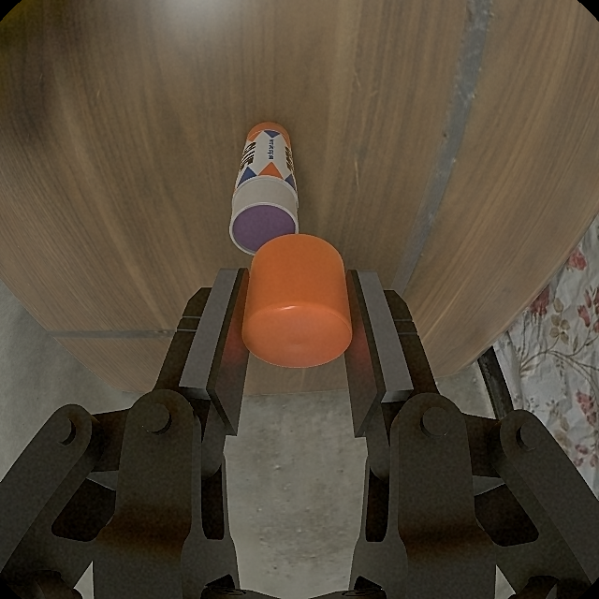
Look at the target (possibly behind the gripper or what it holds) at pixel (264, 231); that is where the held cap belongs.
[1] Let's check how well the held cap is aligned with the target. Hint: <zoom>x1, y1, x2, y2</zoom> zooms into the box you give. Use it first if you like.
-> <zoom>120, 100, 400, 380</zoom>
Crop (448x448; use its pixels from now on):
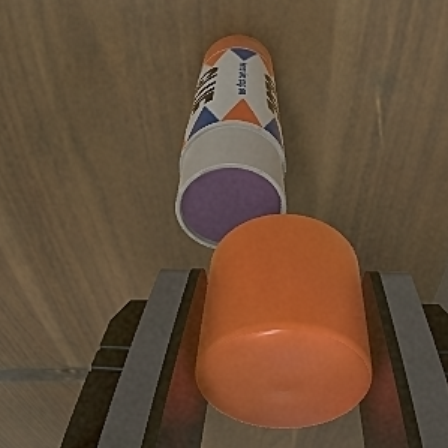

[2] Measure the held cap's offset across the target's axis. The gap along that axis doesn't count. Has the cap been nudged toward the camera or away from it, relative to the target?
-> Toward it

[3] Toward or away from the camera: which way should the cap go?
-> Away from the camera

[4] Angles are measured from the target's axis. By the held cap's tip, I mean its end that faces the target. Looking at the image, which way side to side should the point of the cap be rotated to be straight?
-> Left

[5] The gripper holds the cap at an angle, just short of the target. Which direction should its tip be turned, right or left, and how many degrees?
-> Left, 4 degrees

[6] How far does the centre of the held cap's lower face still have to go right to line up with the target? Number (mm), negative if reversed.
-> -10

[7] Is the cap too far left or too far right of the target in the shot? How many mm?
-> Right, 10 mm

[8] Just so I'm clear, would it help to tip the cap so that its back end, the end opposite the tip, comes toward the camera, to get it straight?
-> No

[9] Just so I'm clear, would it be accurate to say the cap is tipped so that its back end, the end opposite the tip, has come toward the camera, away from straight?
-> Yes
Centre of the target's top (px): [230, 210]
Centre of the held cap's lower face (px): [284, 274]
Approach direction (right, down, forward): [-0.07, -0.79, 0.61]
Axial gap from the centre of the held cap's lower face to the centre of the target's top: 23 mm
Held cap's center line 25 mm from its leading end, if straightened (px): [296, 396]
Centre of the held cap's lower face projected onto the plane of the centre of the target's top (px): [277, 199]
